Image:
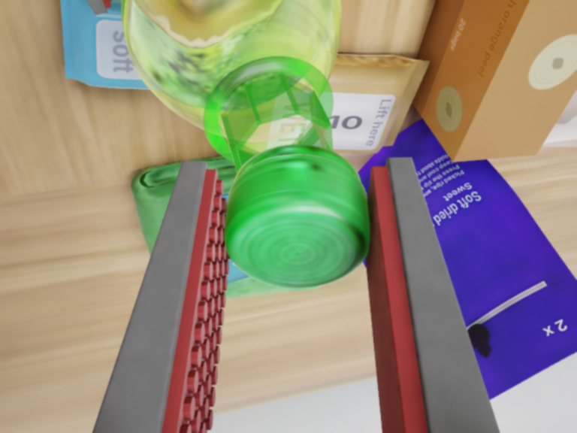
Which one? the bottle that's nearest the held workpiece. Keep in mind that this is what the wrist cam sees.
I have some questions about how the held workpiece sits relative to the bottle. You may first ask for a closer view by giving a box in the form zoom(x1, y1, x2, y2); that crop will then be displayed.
zoom(150, 70, 410, 330)
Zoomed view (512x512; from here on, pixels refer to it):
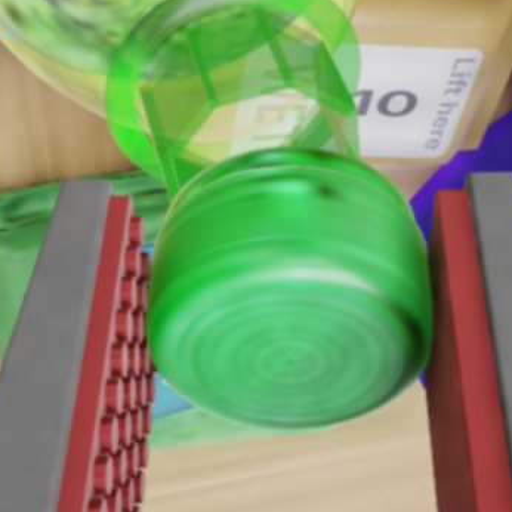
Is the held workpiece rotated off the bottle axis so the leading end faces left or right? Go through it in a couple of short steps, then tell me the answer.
Leading end at (289, 238)
10 mm back along its center line: (289, 308)
If it were straight, that would be at (315, 304)
The difference has a component of 24.8 px left
At about 9.49 px/mm, that's 24.8 / 9.49 = 2.6 mm
Its tail end leans asin(2.6 / 10) = 15° that way, so its leading end points right
Final answer: Right
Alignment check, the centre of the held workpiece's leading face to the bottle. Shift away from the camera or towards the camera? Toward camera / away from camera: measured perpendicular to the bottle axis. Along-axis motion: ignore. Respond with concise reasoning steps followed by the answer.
Leading end at (289, 238), bottle at (264, 165)
Gap along the axis ≈ 9.0 mm
Pushed straight on, it lands at (269, 185)
Its miss has a component of 20.1 px away from the camera
Scale that way ≈ 6.19 px/mm
Offset = 20.1 / 6.19 = 3.2 mm
Final answer: Towards
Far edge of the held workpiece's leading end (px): (317, 314)
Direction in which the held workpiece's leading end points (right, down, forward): [0.01, -0.76, 0.64]
